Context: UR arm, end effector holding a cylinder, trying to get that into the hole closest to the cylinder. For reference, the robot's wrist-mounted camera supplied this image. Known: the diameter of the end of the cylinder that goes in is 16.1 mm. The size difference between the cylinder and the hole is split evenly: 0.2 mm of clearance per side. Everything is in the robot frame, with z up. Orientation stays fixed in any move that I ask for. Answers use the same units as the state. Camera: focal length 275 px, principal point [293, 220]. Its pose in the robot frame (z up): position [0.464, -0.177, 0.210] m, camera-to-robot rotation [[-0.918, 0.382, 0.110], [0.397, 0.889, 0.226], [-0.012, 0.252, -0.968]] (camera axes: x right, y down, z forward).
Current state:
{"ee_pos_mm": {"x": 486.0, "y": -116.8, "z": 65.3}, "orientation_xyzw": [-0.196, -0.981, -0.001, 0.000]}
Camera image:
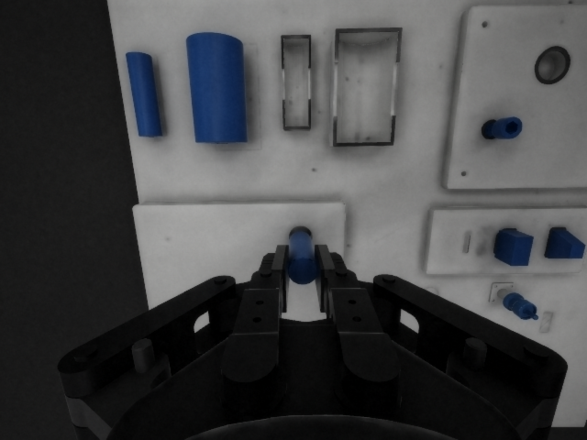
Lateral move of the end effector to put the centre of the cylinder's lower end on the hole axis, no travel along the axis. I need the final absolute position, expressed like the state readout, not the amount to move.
{"x": 484.9, "y": -118.8, "z": 65.3}
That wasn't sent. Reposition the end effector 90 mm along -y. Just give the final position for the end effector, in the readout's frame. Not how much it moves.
{"x": 486.0, "y": -206.8, "z": 65.3}
